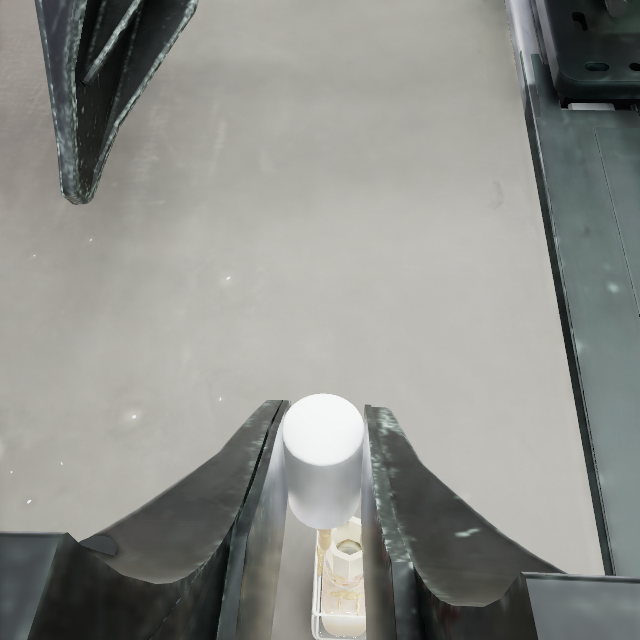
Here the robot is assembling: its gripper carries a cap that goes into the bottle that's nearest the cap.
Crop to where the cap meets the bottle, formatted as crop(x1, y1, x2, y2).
crop(250, 480, 400, 630)
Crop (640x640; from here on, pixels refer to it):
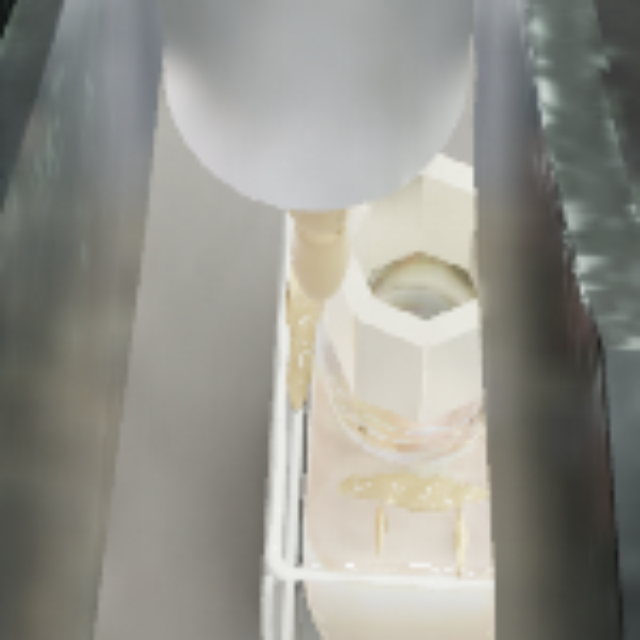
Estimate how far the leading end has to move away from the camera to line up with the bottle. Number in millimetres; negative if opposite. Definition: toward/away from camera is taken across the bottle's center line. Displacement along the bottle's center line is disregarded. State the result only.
2.4
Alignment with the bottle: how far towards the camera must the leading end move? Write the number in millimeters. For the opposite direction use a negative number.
-2.4
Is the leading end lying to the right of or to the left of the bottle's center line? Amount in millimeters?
5.8 mm left
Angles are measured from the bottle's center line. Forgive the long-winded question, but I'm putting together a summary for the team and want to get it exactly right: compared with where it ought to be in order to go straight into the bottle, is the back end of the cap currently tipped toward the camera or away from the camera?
Away
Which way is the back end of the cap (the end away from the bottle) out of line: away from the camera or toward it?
Away from the camera
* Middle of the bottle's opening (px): (424, 246)
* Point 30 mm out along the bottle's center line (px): (436, 63)
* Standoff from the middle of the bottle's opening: 1.3 mm
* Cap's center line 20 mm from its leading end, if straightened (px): (317, 165)
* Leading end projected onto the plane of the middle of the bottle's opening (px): (321, 285)
